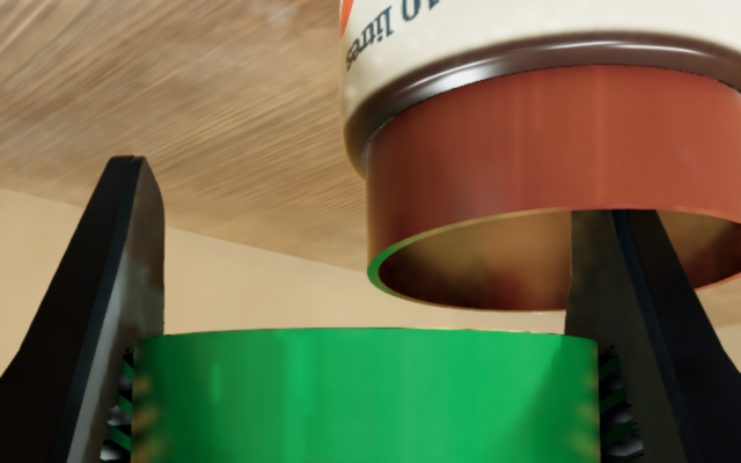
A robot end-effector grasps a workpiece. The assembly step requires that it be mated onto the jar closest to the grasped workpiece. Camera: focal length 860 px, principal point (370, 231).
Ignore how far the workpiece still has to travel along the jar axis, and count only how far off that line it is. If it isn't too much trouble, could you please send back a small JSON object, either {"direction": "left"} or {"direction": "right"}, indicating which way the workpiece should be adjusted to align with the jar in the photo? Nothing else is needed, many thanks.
{"direction": "right"}
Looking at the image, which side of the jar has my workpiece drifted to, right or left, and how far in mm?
Left, 30.0 mm
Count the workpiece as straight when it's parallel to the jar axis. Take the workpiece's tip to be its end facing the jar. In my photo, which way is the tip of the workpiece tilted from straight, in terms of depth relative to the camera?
Toward the camera
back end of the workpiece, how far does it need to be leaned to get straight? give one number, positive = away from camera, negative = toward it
-7°
